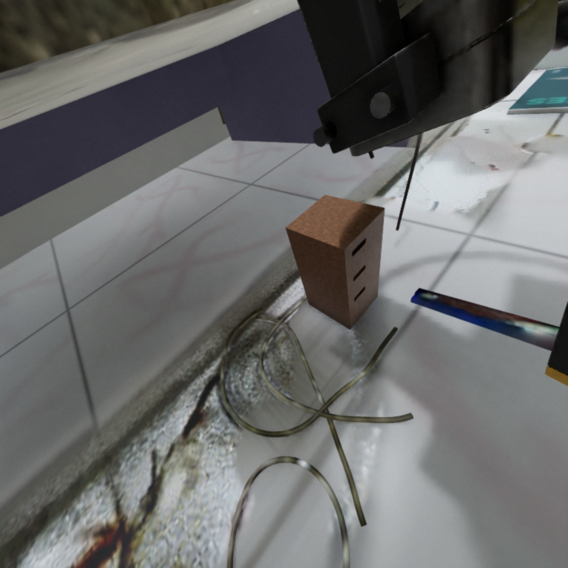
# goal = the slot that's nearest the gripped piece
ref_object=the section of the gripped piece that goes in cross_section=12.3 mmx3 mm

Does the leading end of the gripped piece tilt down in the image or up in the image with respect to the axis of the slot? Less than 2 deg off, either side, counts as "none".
Down

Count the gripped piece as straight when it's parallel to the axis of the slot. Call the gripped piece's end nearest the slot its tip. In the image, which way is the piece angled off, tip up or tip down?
Tip down

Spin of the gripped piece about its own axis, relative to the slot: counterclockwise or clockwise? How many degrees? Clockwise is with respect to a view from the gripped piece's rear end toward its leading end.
15 deg clockwise

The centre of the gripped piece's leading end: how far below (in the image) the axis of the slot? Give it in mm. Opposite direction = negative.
-1.0

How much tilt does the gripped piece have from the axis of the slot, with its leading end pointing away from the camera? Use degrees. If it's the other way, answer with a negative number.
7

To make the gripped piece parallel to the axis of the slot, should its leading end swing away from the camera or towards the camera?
Towards

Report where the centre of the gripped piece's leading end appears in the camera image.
(414, 294)

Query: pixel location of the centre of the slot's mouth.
(359, 273)

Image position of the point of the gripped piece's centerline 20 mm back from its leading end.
(461, 309)

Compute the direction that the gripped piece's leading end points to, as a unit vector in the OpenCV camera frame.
[-0.64, -0.29, 0.71]

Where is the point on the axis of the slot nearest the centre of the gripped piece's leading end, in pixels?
(414, 296)
